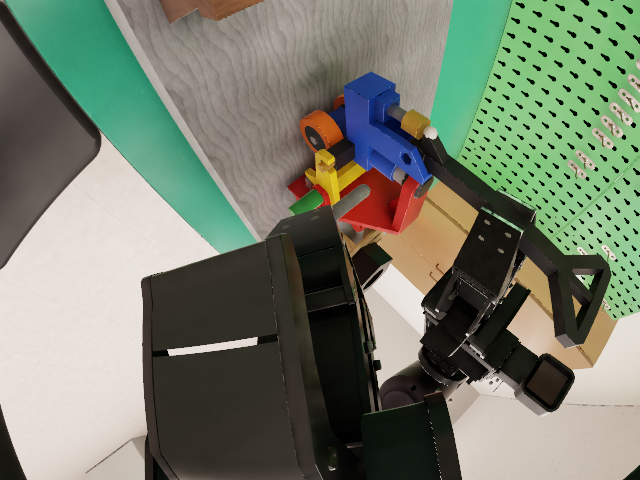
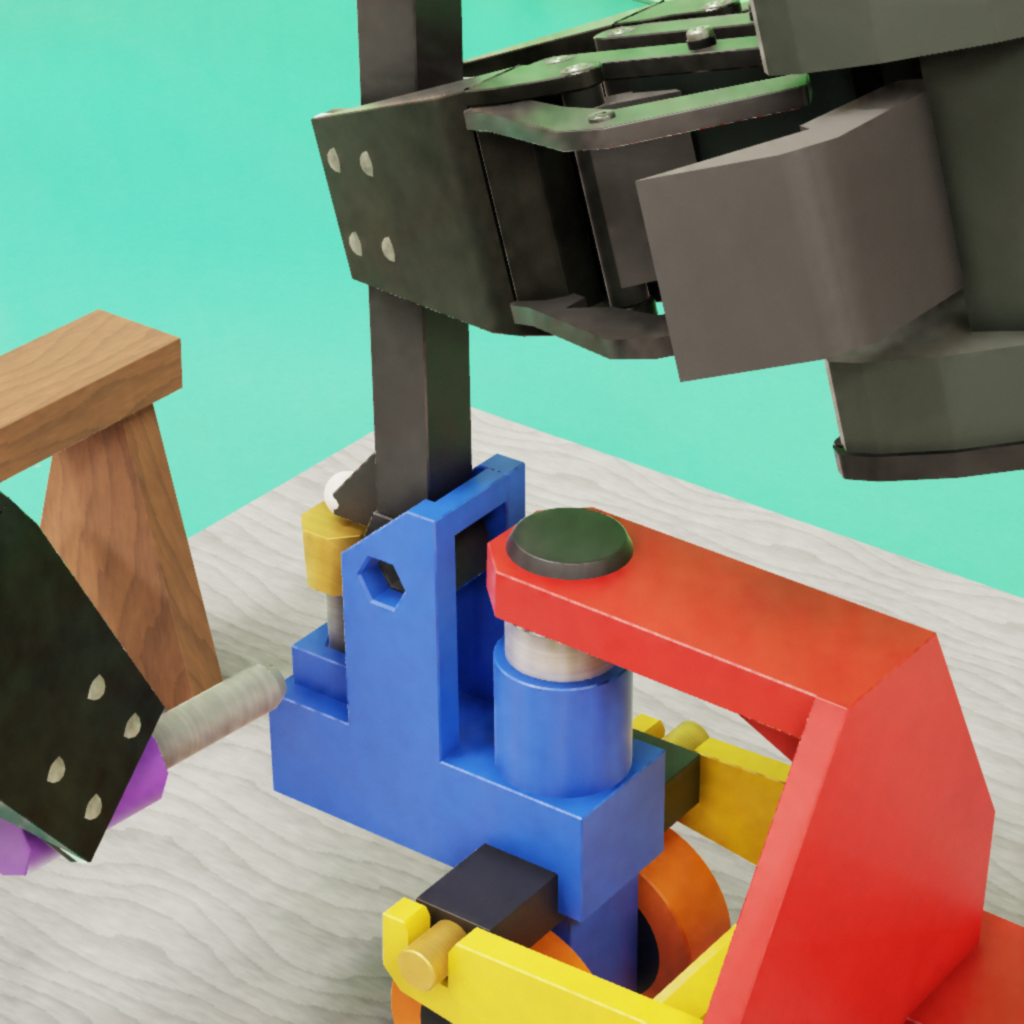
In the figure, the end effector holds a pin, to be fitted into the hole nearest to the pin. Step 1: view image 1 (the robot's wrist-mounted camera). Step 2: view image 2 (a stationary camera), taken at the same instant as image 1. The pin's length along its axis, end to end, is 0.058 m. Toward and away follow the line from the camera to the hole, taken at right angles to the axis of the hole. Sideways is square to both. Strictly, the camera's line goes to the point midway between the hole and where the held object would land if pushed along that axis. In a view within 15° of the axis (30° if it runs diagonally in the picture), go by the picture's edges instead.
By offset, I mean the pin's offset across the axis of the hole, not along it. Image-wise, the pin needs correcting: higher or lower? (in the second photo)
Higher
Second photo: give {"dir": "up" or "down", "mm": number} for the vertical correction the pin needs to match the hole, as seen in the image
{"dir": "up", "mm": 3.4}
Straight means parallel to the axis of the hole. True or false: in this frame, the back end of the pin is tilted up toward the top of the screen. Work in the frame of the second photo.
True
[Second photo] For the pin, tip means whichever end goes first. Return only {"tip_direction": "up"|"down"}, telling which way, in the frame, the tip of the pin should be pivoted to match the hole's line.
{"tip_direction": "up"}
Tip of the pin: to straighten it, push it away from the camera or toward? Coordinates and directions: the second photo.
Away
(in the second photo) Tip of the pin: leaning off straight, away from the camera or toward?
Toward
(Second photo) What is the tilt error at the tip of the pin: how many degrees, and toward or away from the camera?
2° toward the camera
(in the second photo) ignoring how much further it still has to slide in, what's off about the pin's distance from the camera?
it's too close
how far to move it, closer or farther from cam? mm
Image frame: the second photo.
farther, 1.0 mm
